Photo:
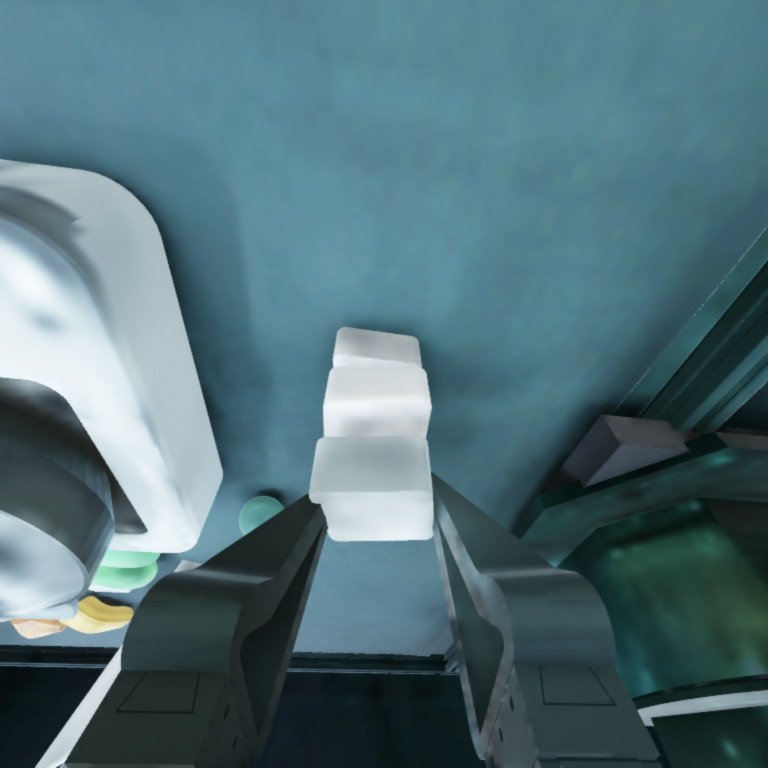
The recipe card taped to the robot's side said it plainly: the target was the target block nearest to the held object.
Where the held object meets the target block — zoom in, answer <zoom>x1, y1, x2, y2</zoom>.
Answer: <zoom>300, 330, 530, 560</zoom>
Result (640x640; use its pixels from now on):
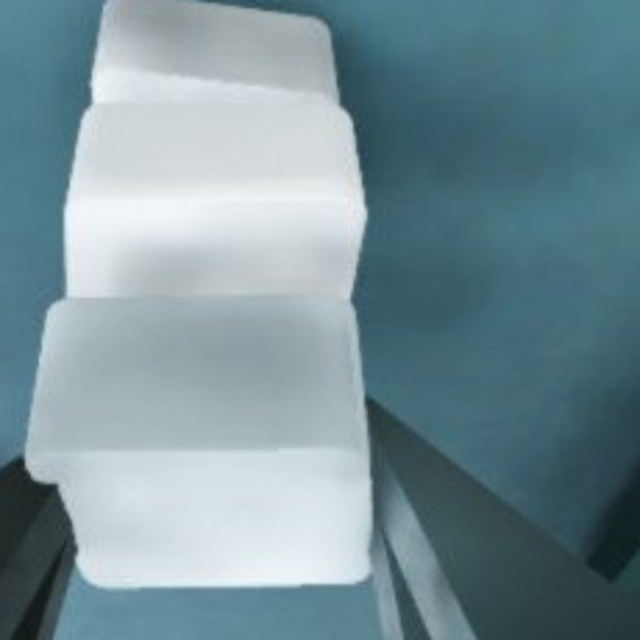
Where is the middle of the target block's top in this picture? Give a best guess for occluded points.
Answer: (205, 305)
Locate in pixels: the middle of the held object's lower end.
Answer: (216, 374)
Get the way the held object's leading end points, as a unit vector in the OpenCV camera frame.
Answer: [0.01, -0.72, 0.69]
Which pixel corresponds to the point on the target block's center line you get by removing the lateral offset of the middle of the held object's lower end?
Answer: (204, 349)
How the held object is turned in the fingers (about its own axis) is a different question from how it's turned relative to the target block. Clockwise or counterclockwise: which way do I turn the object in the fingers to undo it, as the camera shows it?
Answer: clockwise
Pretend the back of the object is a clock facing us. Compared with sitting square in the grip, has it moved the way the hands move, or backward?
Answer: It has moved backward, 6.2°.
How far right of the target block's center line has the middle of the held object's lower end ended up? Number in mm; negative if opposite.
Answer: +2
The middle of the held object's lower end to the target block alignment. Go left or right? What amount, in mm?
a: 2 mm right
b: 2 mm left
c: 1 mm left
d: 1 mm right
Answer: b
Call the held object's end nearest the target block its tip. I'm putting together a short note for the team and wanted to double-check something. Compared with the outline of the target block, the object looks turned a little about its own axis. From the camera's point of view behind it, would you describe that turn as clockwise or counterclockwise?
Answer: Counterclockwise
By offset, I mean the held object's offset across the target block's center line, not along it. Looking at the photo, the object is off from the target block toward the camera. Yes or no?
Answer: No
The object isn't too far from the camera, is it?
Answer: Yes, it is.
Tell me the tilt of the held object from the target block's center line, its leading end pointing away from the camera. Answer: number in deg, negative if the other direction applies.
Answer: -5.8
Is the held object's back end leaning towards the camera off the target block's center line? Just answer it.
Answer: No
